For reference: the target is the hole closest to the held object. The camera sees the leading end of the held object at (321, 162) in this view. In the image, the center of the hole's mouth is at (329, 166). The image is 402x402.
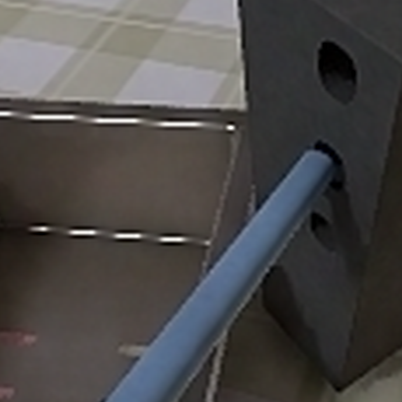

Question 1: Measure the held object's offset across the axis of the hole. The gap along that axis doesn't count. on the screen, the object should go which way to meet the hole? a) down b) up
a
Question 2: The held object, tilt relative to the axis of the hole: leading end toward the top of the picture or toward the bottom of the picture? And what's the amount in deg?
up, 17°
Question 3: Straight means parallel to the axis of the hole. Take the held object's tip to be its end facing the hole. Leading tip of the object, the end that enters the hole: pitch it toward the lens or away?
Toward the lens
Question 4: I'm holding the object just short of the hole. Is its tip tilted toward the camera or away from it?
Away from the camera.
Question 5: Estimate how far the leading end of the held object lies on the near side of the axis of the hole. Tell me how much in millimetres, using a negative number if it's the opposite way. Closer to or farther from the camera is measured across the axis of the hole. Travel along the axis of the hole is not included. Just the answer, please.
1.5
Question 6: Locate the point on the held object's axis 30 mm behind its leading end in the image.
(205, 317)
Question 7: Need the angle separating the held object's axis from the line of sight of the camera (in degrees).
47°
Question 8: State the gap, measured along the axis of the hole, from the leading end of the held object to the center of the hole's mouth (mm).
1.6 mm
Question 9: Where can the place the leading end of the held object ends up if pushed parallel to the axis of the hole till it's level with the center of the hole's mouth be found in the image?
(330, 157)
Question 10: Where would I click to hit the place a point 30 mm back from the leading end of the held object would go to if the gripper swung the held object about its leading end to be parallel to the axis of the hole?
(139, 266)
